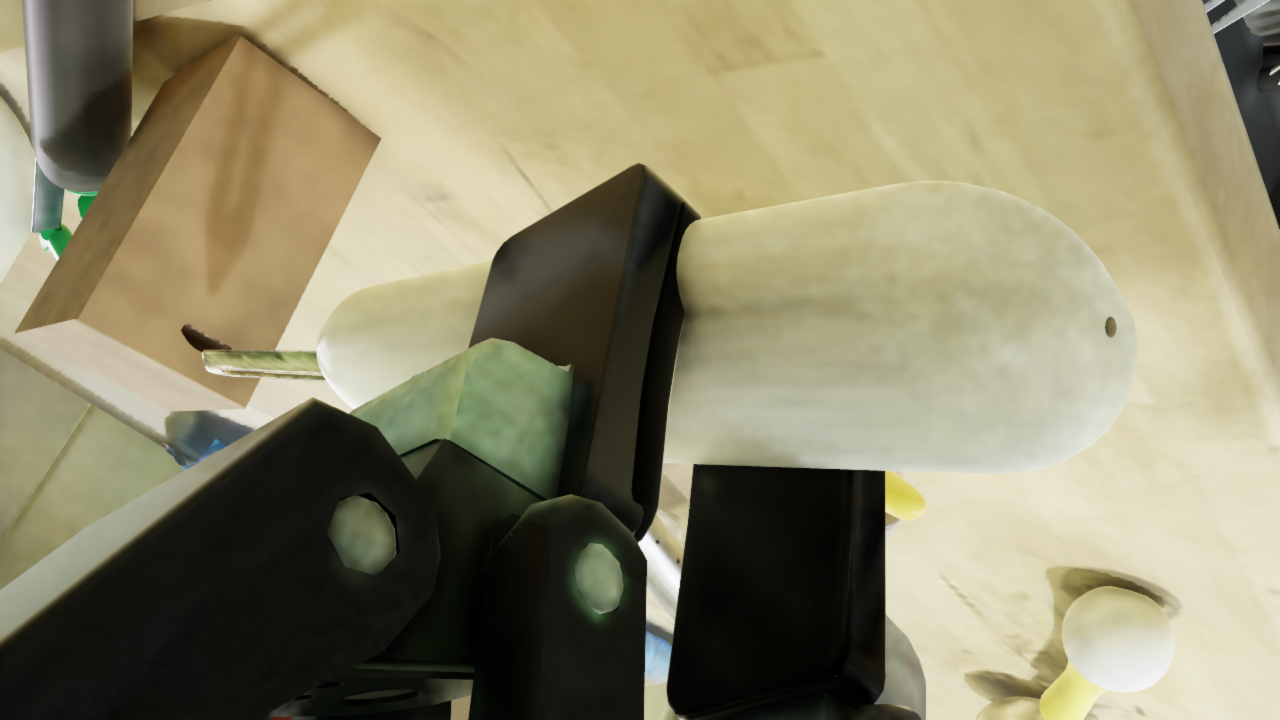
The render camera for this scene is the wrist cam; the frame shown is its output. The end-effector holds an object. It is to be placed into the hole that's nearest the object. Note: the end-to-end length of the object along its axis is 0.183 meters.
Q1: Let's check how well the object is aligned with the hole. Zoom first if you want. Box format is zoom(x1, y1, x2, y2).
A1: zoom(120, 300, 280, 460)
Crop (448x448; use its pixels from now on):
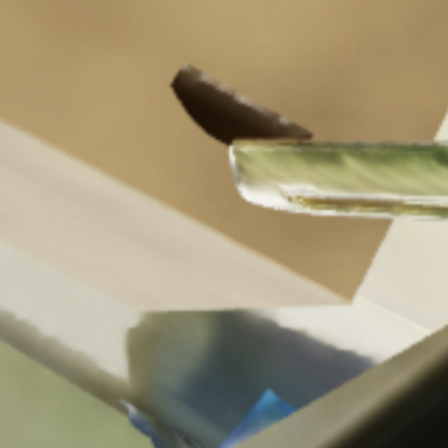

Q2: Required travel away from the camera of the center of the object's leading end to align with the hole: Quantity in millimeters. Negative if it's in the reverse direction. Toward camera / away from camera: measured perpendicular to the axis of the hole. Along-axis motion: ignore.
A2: 3

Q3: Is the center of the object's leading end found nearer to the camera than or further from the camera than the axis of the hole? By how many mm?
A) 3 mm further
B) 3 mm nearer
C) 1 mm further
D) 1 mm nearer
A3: B

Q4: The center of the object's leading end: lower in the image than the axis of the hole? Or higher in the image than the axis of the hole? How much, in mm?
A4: lower, 5 mm

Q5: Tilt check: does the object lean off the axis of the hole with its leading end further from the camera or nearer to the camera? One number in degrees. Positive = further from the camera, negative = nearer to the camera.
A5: 0

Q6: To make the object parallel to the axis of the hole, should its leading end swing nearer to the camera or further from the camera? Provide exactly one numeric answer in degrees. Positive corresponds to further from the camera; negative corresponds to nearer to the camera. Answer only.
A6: 0

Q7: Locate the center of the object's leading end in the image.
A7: [251, 196]

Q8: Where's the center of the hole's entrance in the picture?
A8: [237, 121]

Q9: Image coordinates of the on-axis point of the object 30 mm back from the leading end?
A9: [432, 184]

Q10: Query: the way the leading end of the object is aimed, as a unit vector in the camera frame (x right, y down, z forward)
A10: [-0.66, 0.03, 0.75]

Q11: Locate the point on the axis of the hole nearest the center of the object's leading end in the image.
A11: [283, 114]

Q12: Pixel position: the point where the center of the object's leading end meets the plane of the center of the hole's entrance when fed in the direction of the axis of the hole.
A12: [205, 200]
